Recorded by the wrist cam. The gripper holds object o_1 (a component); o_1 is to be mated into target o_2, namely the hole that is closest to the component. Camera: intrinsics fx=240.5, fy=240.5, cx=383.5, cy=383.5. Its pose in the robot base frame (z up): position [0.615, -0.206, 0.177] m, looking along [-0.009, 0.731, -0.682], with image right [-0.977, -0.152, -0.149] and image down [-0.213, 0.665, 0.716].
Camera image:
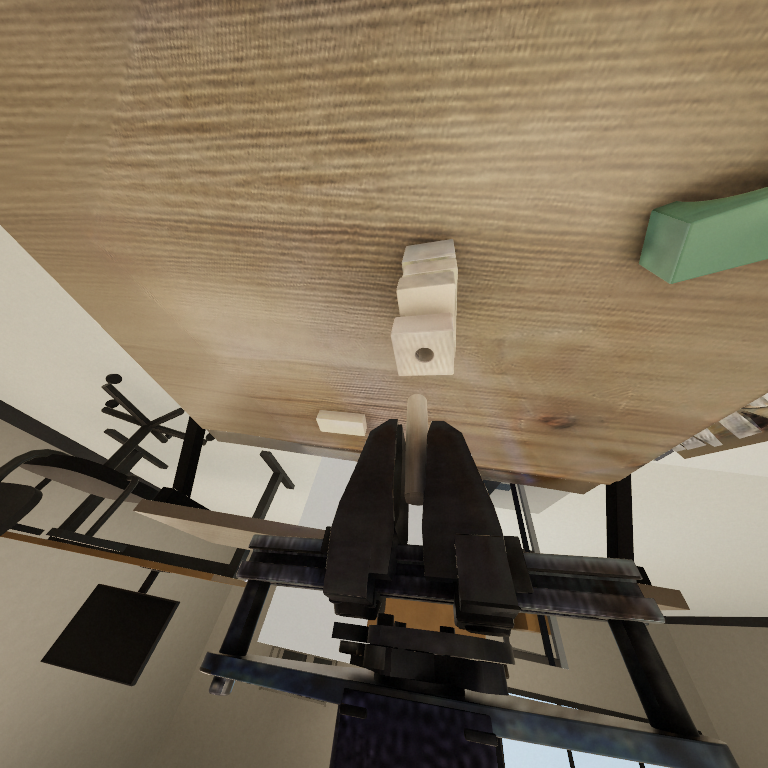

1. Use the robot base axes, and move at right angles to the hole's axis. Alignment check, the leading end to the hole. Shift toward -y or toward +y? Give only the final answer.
-y

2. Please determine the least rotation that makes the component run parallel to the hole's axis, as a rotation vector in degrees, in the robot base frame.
[-7, 1, 0]

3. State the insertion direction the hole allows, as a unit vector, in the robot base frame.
[0.00, 0.00, -1.00]

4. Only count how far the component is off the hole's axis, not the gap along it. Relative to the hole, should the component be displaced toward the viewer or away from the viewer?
Toward the viewer

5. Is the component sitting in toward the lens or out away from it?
out

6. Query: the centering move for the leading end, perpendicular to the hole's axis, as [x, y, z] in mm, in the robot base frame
[-0.2, -9.0, 0.0]

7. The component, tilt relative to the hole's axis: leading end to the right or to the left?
left

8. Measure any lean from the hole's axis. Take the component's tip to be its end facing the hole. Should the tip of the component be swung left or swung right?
It should be swung right.

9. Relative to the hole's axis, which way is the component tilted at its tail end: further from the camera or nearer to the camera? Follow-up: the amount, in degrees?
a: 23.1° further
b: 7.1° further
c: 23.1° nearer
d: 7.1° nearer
d

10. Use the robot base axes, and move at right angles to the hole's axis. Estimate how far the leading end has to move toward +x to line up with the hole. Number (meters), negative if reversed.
-0.0002

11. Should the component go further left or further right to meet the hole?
right

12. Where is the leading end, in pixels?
(417, 400)

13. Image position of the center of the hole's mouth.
(424, 355)

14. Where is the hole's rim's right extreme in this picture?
(433, 356)

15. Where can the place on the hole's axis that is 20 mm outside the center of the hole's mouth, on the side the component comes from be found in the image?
(422, 383)

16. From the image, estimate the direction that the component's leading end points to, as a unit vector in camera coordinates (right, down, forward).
[0.11, -0.63, 0.77]

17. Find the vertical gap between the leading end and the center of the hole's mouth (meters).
0.0236 m

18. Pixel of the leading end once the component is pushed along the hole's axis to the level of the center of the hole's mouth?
(419, 367)

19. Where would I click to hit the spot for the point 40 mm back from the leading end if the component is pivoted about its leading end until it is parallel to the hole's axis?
(411, 483)

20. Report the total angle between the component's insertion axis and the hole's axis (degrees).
7.6°
